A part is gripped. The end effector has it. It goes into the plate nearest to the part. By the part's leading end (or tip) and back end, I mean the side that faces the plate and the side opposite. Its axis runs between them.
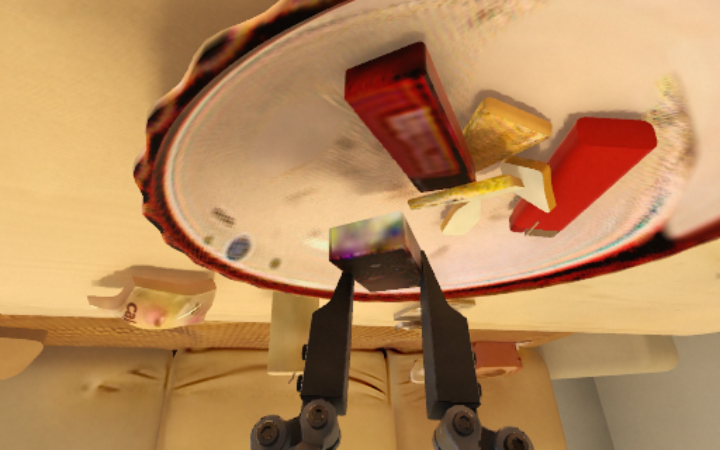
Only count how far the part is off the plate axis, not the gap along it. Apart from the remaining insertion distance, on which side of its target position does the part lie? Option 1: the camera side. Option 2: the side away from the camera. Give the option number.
1
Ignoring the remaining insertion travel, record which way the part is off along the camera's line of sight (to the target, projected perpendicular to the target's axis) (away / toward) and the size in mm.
Toward, 13 mm
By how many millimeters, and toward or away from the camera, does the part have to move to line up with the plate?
13 mm away from the camera.
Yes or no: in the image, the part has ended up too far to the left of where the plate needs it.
Yes
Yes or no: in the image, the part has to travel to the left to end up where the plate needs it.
No
